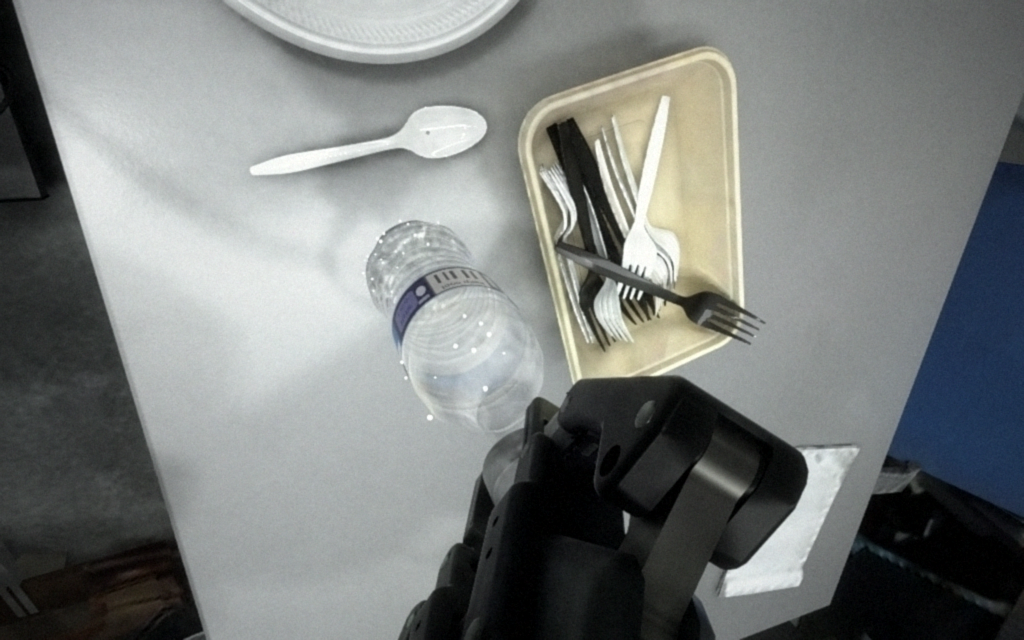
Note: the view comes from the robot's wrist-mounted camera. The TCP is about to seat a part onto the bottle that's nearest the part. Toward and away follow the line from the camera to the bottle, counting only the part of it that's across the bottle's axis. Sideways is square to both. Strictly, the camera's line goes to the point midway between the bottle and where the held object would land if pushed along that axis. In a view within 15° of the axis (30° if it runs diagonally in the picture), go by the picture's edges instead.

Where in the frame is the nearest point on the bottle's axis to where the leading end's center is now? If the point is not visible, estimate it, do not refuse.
(537, 460)
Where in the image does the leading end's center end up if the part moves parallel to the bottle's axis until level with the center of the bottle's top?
(500, 422)
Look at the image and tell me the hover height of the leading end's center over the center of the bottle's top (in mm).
23 mm
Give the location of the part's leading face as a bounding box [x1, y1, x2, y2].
[481, 424, 562, 493]
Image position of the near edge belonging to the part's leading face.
(506, 433)
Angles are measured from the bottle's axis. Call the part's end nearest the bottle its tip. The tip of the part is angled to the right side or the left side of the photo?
It is angled to the right side.
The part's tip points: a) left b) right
b
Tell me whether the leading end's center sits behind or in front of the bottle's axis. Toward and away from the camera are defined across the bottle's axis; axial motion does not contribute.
in front
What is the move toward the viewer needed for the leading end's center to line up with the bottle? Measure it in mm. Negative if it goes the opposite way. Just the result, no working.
-4
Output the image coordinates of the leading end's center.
(522, 460)
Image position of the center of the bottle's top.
(514, 423)
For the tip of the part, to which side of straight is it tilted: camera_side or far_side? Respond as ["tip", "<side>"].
["tip", "camera_side"]
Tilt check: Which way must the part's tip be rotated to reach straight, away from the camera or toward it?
The tip must be rotated 3° away from the camera.
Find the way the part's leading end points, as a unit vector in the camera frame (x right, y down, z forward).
[-0.33, -0.46, 0.82]
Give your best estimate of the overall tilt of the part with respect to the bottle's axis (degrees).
4°
